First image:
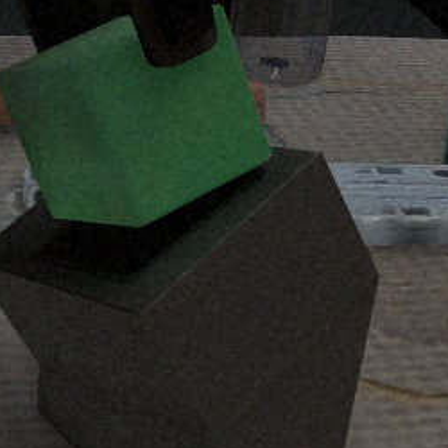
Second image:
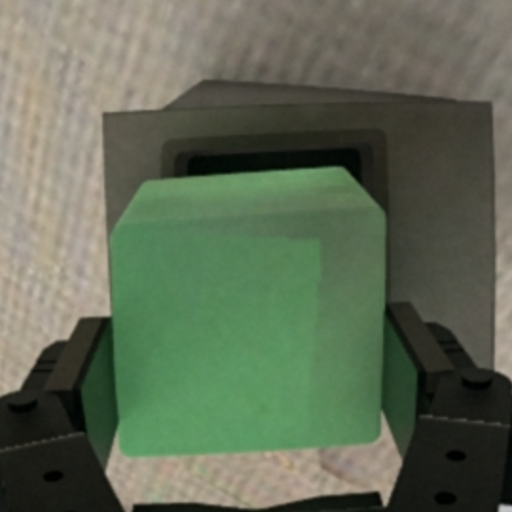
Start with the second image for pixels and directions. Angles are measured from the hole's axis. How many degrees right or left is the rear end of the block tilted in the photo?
4° right.

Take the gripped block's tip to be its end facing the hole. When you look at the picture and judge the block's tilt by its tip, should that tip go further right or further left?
The tip should go further right.

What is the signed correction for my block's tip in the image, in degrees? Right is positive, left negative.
4°

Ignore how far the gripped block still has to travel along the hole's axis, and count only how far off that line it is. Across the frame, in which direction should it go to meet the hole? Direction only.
right

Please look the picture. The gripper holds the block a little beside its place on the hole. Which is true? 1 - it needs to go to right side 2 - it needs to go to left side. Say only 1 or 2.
1

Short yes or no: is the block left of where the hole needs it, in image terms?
Yes

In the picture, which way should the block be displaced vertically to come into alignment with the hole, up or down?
Up

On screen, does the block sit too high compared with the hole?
No

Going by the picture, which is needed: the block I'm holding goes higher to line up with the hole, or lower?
higher

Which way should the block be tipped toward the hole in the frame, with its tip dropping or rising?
dropping

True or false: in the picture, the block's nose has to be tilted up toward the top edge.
False
